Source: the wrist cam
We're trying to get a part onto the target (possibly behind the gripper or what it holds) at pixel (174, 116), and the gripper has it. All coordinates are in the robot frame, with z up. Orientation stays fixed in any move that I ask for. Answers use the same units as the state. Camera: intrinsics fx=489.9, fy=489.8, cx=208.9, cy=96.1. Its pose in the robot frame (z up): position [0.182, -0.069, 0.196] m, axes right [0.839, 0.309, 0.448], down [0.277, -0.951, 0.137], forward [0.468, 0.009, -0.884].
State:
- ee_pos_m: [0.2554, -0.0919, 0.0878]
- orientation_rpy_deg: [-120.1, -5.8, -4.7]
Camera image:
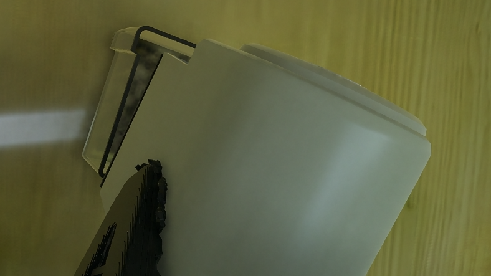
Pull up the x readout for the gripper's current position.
0.2554 m
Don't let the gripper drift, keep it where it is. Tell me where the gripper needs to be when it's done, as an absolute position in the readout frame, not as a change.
[0.2554, -0.0919, 0.0878]
